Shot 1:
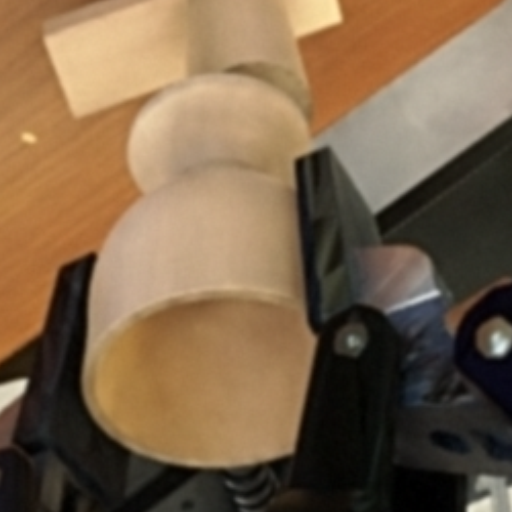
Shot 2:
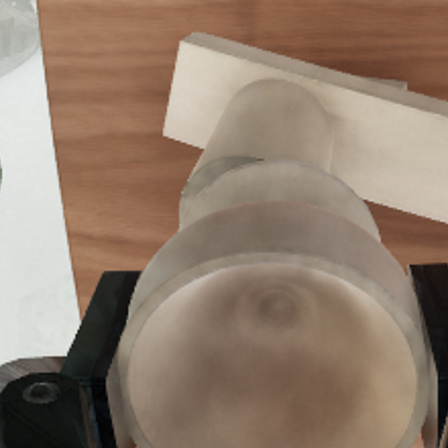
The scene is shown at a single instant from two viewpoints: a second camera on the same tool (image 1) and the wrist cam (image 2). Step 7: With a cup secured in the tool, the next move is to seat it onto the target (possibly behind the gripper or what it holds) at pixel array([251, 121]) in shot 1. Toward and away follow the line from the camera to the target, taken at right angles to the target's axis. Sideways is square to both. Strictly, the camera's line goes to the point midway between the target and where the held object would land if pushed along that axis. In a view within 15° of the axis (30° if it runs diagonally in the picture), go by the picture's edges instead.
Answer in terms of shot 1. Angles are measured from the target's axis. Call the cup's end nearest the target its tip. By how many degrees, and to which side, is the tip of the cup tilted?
14° to the right
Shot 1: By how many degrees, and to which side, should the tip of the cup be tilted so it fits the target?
14° to the left
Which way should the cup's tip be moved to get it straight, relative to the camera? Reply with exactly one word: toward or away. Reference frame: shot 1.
away
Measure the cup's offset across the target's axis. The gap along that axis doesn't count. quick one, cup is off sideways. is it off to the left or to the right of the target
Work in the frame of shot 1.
to the left
